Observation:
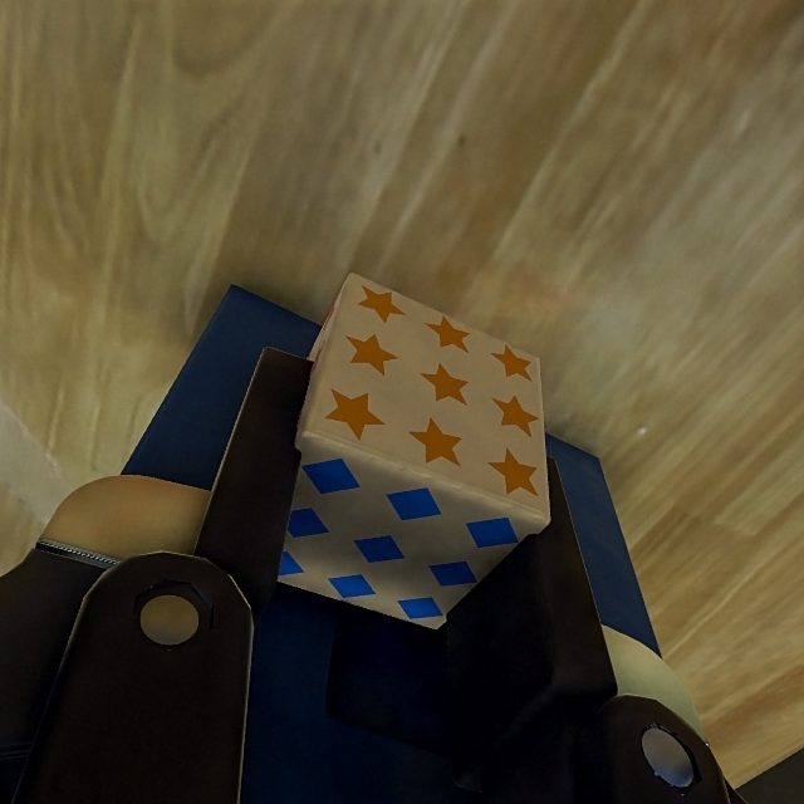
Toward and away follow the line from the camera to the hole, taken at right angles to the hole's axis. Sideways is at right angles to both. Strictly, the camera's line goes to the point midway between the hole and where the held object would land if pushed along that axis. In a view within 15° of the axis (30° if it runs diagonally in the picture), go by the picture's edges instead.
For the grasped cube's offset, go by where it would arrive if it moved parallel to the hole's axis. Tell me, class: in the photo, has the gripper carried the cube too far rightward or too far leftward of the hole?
It has carried it too far leftward.
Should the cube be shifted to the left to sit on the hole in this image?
No
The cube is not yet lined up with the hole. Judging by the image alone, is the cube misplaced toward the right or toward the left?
Toward the left
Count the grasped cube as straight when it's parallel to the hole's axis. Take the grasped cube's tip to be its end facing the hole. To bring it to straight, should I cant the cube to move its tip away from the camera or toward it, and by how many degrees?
Tip toward the camera, 9°
